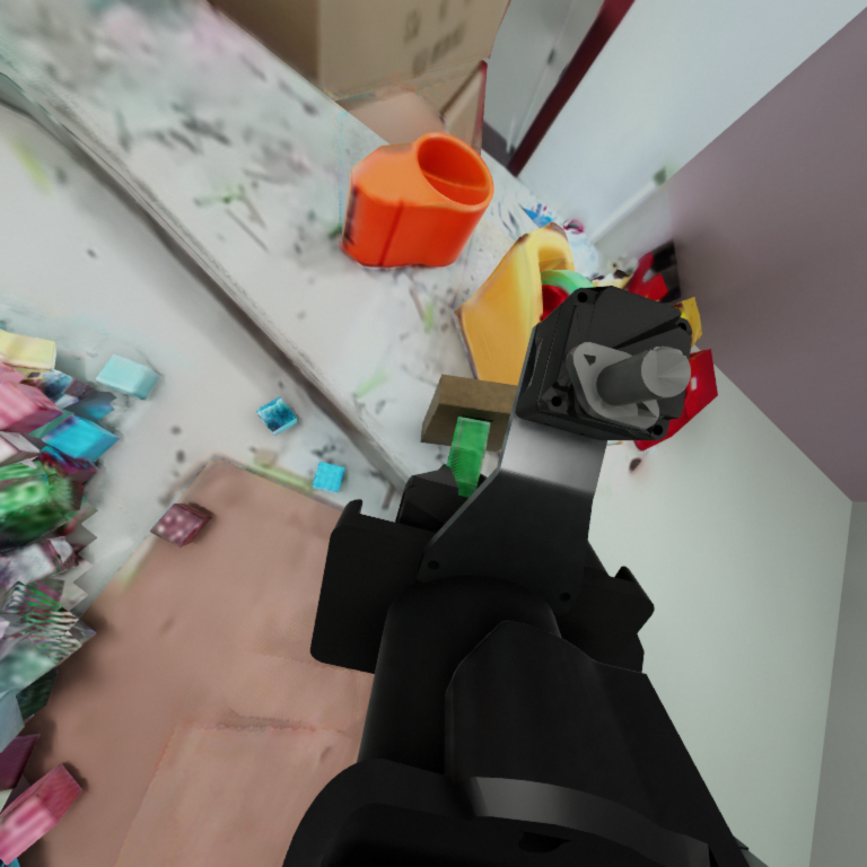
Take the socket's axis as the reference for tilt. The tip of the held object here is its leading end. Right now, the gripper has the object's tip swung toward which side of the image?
Right
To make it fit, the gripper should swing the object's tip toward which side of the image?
Left
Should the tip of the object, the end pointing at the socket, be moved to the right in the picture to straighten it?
No
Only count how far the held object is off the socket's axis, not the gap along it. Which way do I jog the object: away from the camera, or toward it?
away
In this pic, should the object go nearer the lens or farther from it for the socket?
Farther
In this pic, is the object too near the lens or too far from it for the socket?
Too near
